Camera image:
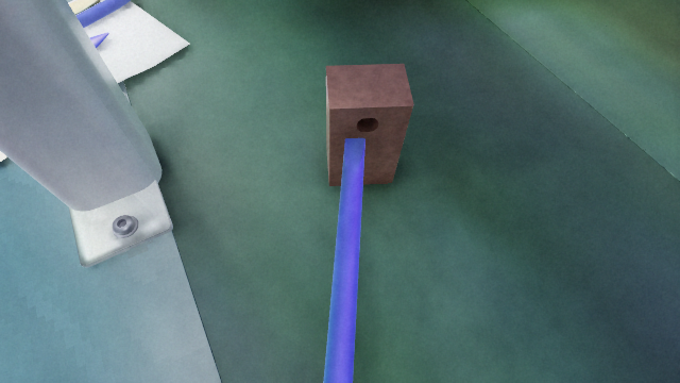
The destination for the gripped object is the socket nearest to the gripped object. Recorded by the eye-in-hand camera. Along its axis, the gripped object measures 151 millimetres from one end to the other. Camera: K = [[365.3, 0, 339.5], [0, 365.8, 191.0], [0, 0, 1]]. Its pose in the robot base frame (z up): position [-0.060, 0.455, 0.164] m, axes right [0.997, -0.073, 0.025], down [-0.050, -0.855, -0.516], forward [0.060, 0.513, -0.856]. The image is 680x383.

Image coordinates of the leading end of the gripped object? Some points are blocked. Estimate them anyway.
(355, 138)
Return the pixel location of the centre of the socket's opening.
(367, 125)
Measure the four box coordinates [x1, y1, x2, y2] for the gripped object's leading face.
[345, 137, 365, 139]
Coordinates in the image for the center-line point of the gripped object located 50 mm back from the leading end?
(347, 252)
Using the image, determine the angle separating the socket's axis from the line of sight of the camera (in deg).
49°
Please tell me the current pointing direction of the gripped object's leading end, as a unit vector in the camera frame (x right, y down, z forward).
[0.08, -0.85, 0.52]
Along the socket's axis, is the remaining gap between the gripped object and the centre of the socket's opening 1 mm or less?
No
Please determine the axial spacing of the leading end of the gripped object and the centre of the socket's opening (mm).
7 mm
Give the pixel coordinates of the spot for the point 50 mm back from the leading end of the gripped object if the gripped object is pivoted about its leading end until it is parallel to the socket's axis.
(369, 253)
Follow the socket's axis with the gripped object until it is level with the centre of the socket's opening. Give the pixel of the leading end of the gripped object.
(353, 125)
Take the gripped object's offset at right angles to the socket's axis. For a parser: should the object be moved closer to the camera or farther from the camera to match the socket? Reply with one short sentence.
It should be moved farther from the camera.
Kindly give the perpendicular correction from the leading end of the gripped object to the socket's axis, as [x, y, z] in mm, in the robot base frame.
[5.9, 0.0, -0.1]
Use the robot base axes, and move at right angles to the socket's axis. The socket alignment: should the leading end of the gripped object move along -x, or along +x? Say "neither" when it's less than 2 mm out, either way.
+x
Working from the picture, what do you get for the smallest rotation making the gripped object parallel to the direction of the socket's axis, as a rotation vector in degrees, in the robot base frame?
[0, 0, 9]
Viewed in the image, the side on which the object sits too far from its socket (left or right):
Left
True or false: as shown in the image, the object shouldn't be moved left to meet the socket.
True
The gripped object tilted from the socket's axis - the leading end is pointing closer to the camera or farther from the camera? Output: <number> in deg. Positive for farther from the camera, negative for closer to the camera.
2
